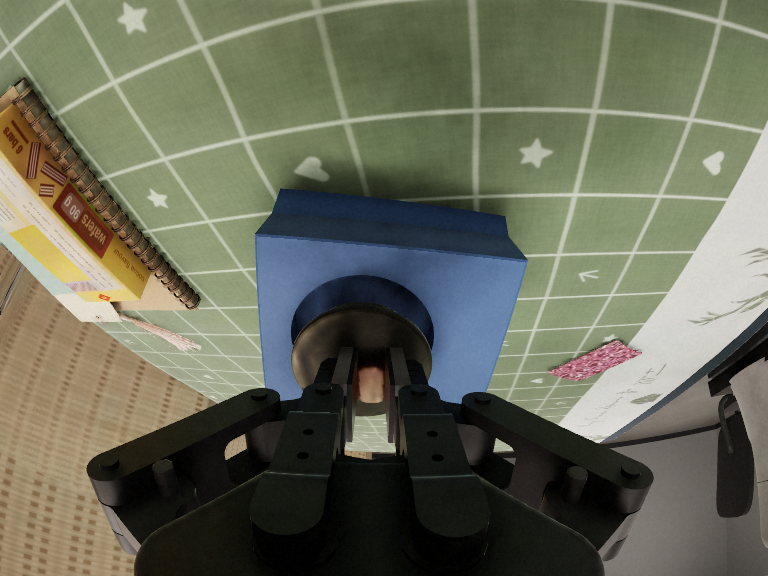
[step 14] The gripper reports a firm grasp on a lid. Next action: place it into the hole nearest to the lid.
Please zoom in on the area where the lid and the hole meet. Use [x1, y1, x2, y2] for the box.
[240, 190, 510, 460]
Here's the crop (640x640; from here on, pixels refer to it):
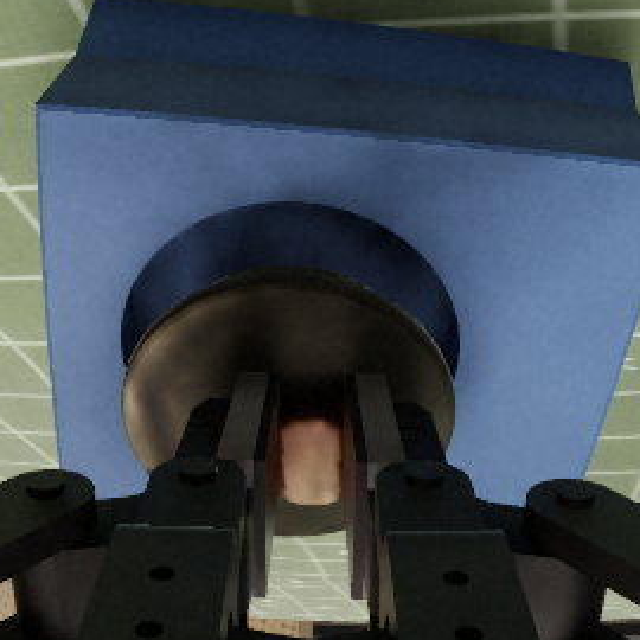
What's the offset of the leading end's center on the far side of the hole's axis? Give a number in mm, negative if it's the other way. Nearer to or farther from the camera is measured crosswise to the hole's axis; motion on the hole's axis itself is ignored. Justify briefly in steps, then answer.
Leading end at [289, 376], hole at [289, 355]
Gap along the axis ≈ 0.3 mm
Pushed straight in, it lands at [289, 375]
Its miss has a component of 20.2 px away from the camera
Scale that way ≈ 4.3 px/mm
Offset = 20.2 / 4.3 = 4.7 mm
=> 4.7
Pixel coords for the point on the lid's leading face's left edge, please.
[159, 368]
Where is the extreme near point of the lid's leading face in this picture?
[296, 263]
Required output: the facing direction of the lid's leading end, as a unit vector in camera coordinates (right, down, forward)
[-0.02, -0.48, 0.88]
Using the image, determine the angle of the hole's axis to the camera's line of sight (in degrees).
36 degrees
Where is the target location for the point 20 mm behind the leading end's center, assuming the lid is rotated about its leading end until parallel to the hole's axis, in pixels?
[286, 446]
